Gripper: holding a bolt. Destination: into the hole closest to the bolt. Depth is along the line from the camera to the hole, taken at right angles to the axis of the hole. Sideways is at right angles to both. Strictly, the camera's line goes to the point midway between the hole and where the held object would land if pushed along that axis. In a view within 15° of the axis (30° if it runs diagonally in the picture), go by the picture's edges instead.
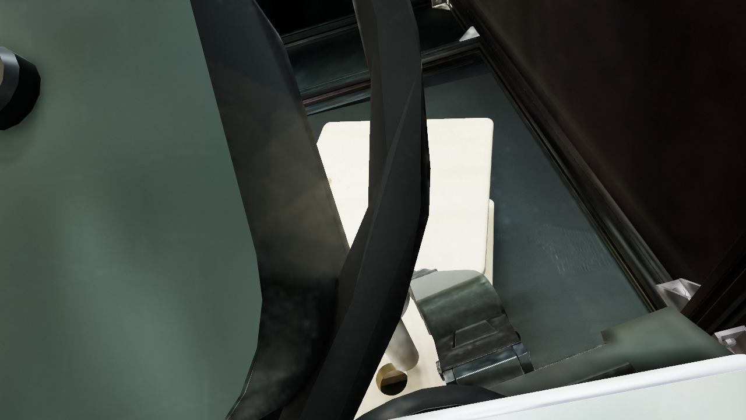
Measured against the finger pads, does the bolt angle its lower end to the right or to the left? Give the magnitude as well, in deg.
0°
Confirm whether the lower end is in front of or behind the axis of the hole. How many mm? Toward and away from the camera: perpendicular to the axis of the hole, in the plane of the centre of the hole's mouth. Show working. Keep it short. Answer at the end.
Lower end at [406, 358], hole at [391, 378]
Gap along the axis ≈ 11.0 mm
Pushed straight in, it lands at [409, 366]
Its miss has a component of 2.8 px away from the viewer
Scale that way ≈ 1.94 px/mm
Offset = 2.8 / 1.94 = 1.4 mm
Final answer: Behind, 1.4 mm
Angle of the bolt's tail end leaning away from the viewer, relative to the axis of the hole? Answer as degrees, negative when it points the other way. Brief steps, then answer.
If it were straight, the bolt would be seen about 21° from end-on
It's seen about 35° from end-on
Its tail end leans 35 - 21 = 14° away from the viewer, so its lower end points toward the viewer
Final answer: 14
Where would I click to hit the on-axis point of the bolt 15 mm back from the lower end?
[396, 342]
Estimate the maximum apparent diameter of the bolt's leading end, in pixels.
28 px
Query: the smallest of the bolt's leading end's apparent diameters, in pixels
24 px
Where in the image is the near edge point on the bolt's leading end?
[411, 369]
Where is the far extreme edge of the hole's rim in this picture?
[385, 364]
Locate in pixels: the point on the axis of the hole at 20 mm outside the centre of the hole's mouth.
[384, 365]
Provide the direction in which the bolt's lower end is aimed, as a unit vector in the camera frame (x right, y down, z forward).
[0.36, 0.73, 0.59]
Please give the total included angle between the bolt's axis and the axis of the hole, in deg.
15°
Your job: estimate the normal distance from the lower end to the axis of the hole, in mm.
11.0 mm
